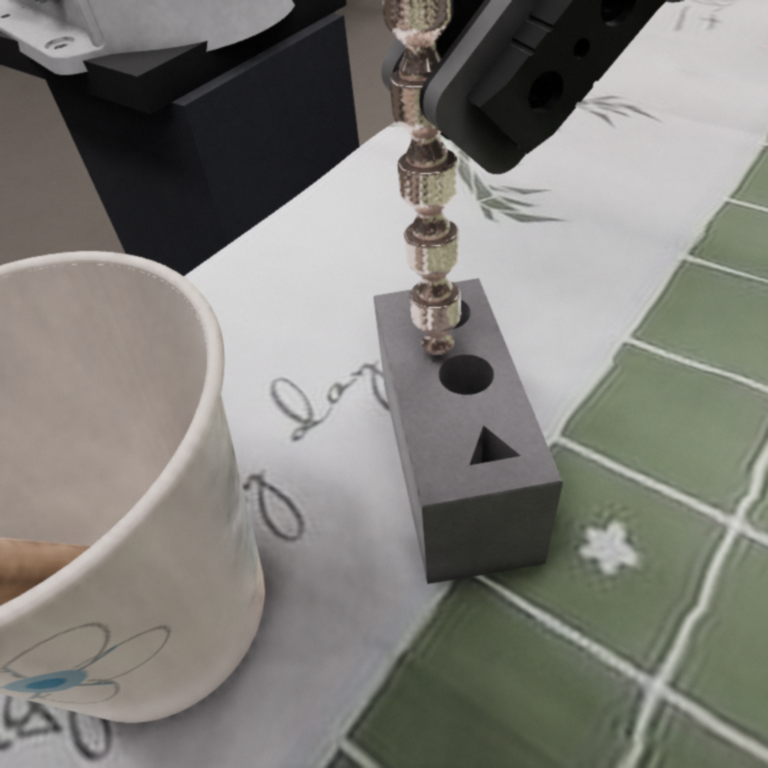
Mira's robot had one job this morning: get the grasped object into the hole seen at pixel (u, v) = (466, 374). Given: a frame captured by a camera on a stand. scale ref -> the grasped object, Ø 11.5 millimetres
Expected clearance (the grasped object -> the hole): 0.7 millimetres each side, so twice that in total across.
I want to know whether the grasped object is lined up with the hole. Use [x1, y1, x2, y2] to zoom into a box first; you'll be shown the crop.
[330, 190, 560, 420]
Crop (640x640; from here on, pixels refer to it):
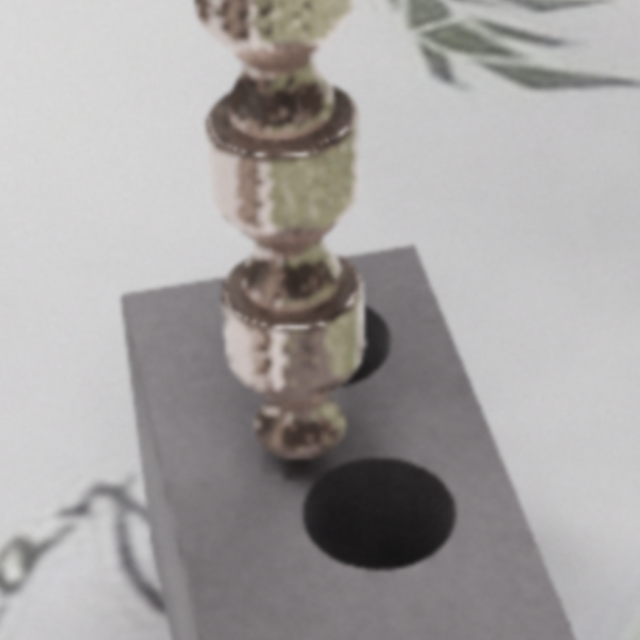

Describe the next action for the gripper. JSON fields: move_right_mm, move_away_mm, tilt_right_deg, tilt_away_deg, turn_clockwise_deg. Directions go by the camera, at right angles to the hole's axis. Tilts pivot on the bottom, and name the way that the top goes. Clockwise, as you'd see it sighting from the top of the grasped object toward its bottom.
{"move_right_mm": 6.7, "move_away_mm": -6.9, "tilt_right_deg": 1, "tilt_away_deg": -4, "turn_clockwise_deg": 0}

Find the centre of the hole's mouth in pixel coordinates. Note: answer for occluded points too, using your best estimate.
[378, 512]

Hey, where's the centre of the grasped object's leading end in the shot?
[300, 431]

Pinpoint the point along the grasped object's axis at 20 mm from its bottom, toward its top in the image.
[289, 241]

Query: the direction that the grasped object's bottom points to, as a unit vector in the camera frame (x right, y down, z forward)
[0.10, 0.72, 0.69]

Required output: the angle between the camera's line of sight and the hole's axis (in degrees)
42.6

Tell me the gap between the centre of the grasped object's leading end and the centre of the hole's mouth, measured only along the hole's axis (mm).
3

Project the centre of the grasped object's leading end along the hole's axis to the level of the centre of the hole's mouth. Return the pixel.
[301, 455]

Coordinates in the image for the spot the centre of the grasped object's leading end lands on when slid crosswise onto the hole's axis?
[379, 488]
